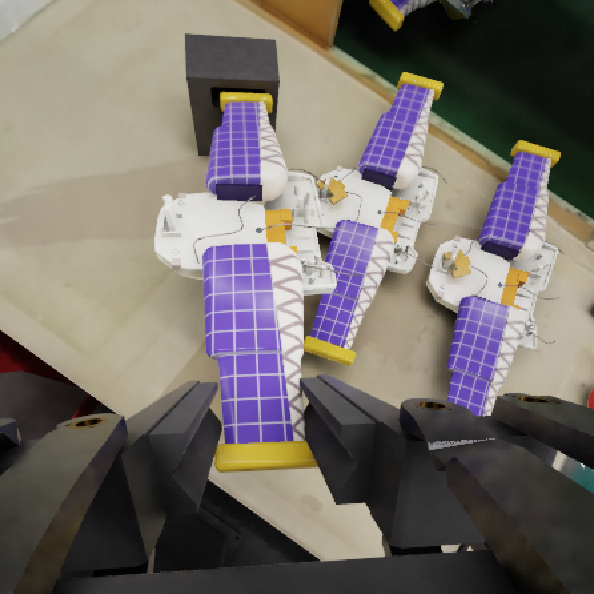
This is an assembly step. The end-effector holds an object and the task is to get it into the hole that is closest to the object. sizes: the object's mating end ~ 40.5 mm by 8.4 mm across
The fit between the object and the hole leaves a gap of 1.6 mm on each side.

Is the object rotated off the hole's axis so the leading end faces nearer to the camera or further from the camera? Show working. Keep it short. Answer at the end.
If it were straight, the object would be seen about 31° from end-on
It's seen about 17° from end-on
Its rear end leans 31 - 17 = 14° nearer to the camera, so its leading end points further from the camera
Answer: Further
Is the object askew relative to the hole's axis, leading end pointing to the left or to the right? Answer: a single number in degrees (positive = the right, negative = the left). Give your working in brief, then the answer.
Leading end at x=246, y=99
50 mm back along its center line: x=248, y=132
If it were straight, that would be at x=249, y=152
The difference has a component of 0.5 px to the left
At about 1.34 px/mm, that's 0.5 / 1.34 = 0.4 mm
Its rear end leans asin(0.4 / 50) = 0° that way
Answer: 0
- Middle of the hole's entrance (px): x=238, y=98
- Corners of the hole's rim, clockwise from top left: x=209, y=86, x=266, y=89, x=265, y=109, x=211, y=106
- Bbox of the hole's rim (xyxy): [209, 86, 266, 109]
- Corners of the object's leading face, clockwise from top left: x=220, y=90, x=271, y=93, x=271, y=108, x=221, y=106
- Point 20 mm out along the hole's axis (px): x=240, y=119
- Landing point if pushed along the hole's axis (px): x=246, y=98
